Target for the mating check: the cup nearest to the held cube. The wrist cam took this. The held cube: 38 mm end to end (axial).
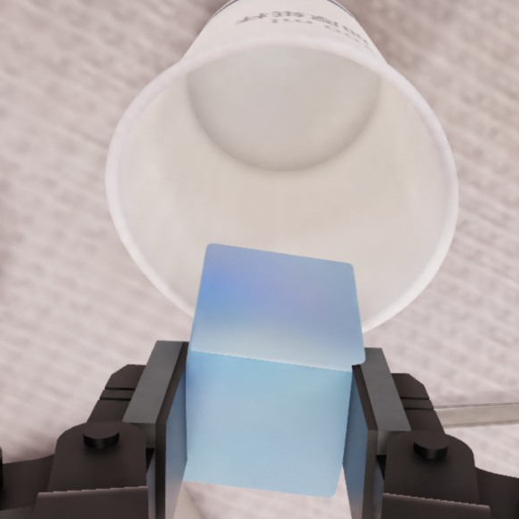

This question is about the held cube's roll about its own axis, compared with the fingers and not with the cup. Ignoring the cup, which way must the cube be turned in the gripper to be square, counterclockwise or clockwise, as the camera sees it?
It must be turned counterclockwise in the gripper.
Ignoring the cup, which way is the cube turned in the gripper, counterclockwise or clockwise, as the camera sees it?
It's turned clockwise in the gripper.
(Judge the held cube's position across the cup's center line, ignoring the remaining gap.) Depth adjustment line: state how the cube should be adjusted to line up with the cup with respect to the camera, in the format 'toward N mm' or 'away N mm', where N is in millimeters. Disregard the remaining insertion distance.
toward 24.5 mm
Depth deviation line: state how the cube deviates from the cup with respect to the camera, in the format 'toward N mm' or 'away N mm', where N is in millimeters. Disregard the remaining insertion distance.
away 24.5 mm
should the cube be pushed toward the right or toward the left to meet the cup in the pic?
toward the right
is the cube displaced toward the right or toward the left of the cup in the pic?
toward the left
